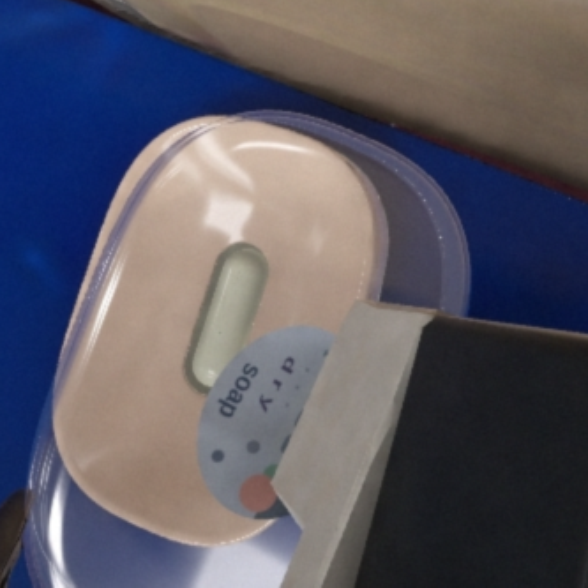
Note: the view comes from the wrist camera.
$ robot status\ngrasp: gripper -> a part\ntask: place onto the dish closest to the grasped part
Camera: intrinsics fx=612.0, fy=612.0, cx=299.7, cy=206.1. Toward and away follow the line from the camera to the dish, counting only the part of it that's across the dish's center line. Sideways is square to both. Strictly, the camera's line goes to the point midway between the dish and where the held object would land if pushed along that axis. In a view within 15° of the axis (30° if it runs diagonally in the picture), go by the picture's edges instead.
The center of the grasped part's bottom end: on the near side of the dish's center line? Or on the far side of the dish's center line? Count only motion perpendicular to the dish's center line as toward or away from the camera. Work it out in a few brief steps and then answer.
Leading end at [255, 373], dish at [207, 323]
Gap along the axis ≈ 25.0 mm
Pushed straight on, it lands at [275, 359]
Its miss has a component of 50.7 px to the near side
Scale that way ≈ 3.19 px/mm
Offset = 50.7 / 3.19 = 15.9 mm
So: Near side

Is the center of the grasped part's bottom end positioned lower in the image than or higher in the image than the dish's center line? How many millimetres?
17.8 mm lower

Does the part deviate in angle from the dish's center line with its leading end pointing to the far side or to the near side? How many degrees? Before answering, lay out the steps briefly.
Leading end at [255, 373]
20 mm back along its center line: [271, 395]
If it were straight, that would be at [233, 387]
The difference has a component of 30.1 px to the near side
At about 4.23 px/mm, that's 30.1 / 4.23 = 7.1 mm
Its back end leans asin(7.1 / 20) = 21° that way, so its leading end points to the far side
So: 21° to the far side

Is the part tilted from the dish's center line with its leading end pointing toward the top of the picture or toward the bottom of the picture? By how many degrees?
14° up

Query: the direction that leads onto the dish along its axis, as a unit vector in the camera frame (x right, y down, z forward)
[0.18, 0.11, 0.98]

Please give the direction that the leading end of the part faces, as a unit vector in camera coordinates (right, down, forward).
[-0.26, 0.01, 0.97]

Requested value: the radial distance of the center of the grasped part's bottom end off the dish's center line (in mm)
23.9
